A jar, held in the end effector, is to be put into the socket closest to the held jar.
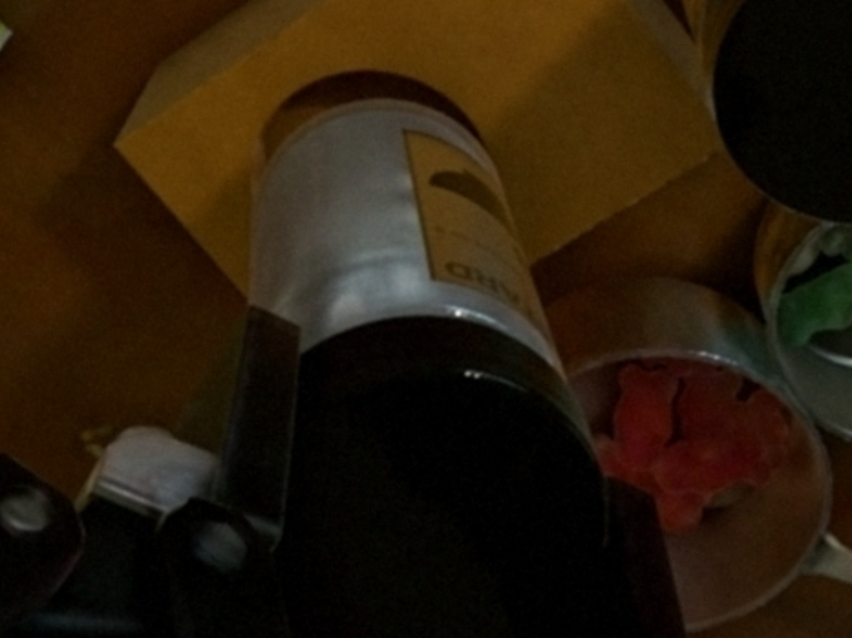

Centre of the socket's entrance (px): (370, 181)
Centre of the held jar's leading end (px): (378, 212)
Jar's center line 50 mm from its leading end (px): (397, 361)
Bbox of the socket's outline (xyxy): [251, 70, 491, 286]
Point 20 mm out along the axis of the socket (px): (360, 235)
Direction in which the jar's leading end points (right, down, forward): [-0.10, -0.29, 0.95]
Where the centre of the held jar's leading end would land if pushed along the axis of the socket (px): (385, 170)
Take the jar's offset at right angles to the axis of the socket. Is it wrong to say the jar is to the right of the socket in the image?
No
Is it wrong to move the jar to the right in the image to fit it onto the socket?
Yes
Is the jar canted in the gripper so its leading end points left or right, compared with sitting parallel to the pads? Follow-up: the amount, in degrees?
Left, 1 deg
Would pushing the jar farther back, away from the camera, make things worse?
No
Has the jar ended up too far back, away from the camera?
No
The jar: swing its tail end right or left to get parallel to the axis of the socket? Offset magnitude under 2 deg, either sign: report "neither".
Left
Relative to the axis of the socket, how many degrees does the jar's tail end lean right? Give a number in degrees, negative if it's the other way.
7
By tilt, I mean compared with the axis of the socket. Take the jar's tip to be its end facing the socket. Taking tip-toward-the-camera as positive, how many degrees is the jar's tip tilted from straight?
-5 degrees
